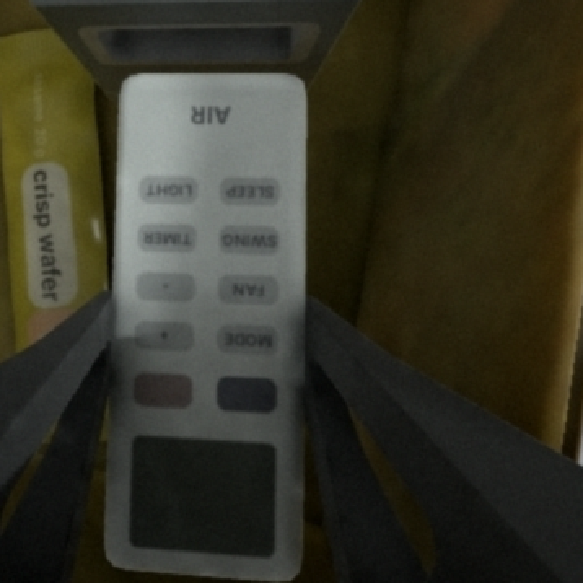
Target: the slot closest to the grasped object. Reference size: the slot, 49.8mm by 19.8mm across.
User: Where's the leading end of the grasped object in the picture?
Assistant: (212, 81)
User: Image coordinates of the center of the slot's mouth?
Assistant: (198, 46)
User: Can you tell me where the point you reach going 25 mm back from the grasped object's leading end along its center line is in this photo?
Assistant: (210, 175)
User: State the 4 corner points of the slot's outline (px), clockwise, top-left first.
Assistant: (93, 29), (303, 26), (290, 60), (114, 62)
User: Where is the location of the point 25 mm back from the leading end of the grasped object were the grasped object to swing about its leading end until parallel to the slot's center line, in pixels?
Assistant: (210, 175)
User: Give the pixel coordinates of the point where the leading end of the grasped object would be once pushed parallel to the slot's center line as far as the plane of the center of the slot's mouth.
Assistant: (212, 50)
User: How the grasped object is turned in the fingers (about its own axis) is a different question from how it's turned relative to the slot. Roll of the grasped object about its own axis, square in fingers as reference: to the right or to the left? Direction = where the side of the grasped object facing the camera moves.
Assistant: Left
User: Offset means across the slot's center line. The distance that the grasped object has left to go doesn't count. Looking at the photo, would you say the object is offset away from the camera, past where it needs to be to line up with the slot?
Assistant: Yes
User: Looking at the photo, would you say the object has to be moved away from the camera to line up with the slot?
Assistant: No
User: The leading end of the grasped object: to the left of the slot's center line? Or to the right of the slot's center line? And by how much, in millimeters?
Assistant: 3.8 mm right
